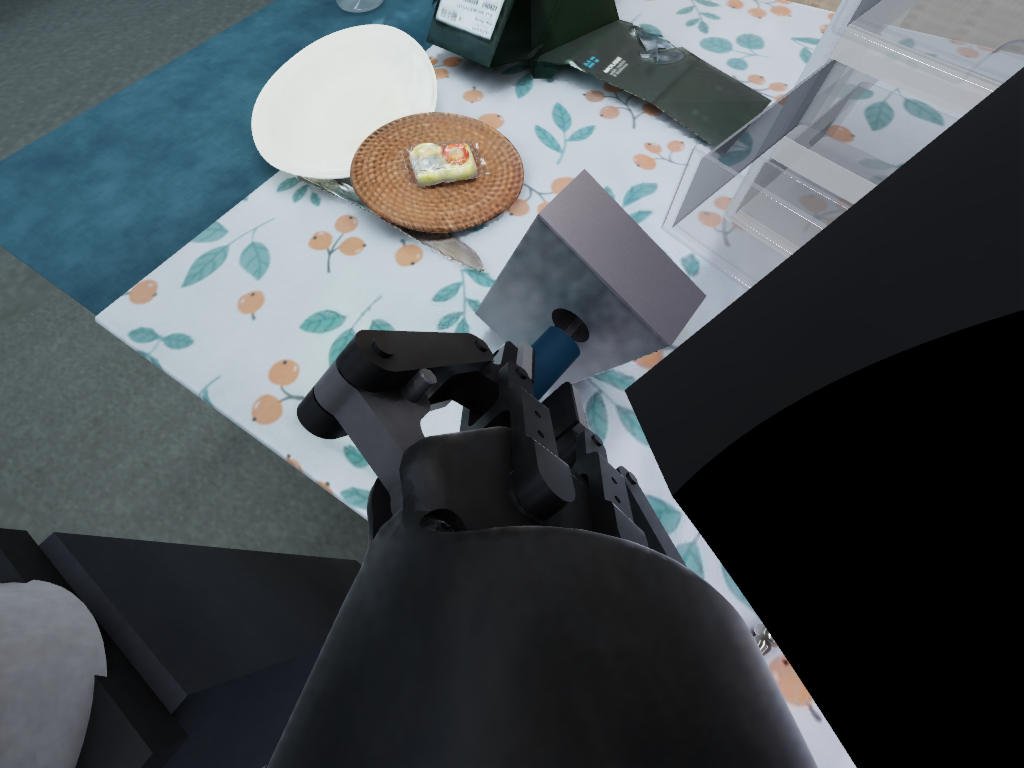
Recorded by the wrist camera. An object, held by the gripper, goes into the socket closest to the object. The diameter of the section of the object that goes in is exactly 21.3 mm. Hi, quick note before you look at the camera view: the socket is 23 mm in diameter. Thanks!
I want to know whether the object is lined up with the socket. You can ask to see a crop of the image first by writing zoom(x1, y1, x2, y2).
zoom(520, 290, 620, 390)
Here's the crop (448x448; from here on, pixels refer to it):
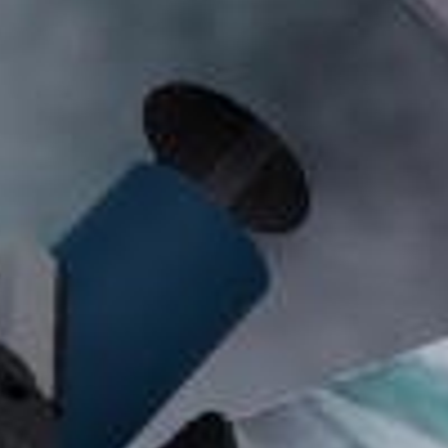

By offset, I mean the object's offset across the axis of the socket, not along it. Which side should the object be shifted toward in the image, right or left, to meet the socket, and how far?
Left, 2.7 mm

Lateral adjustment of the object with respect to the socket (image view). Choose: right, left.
Left

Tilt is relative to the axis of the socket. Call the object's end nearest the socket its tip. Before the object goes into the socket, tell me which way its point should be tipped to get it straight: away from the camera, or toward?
Away

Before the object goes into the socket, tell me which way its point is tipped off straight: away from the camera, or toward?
Toward

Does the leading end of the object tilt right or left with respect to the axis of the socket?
Right
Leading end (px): (197, 229)
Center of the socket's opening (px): (224, 160)
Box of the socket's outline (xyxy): [142, 82, 310, 234]
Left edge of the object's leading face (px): (127, 165)
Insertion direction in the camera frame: [0.62, -0.72, 0.33]
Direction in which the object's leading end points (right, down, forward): [0.67, -0.72, 0.20]
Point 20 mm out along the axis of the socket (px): (121, 281)
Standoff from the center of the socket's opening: 8.9 mm
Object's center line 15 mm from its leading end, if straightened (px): (119, 321)
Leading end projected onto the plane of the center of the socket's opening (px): (241, 176)
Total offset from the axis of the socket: 2.7 mm
